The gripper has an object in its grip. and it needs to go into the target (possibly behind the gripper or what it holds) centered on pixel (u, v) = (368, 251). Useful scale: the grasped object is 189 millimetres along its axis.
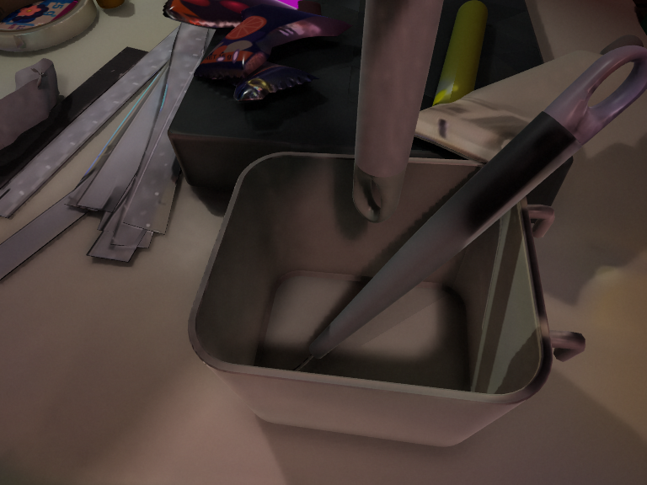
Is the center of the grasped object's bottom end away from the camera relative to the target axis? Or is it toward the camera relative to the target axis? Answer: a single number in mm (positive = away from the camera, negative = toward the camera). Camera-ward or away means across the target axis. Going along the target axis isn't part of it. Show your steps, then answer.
Bottom at (372, 215), target at (368, 251)
Gap along the axis ≈ 0.1 mm
Pushed straight in, it lands at (372, 216)
Its miss has a component of 35.0 px away from the camera
Scale that way ≈ 2.75 px/mm
Offset = 35.0 / 2.75 = 12.7 mm
=> +12.7
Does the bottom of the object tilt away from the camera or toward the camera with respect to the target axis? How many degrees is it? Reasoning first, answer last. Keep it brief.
If it were straight, the object would be seen about 38° from end-on
It's seen about 37° from end-on
Its rear end leans 38 - 37 = 1° toward the camera, so its bottom points away from the camera
=> 1 degree away
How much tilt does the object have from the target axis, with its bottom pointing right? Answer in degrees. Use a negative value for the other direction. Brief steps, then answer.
Bottom at (372, 215)
50 mm back along its center line: (393, 67)
If it were straight, that would be at (381, 64)
The difference has a component of 11.9 px right
At about 4.96 px/mm, that's 11.9 / 4.96 = 2.4 mm
Its rear end leans asin(2.4 / 50) = 3° that way, so its bottom points left
=> -3
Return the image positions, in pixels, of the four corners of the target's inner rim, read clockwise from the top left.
(250, 153), (513, 167), (552, 402), (183, 358)
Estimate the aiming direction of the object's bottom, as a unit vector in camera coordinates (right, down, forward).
[0.01, 0.55, 0.84]
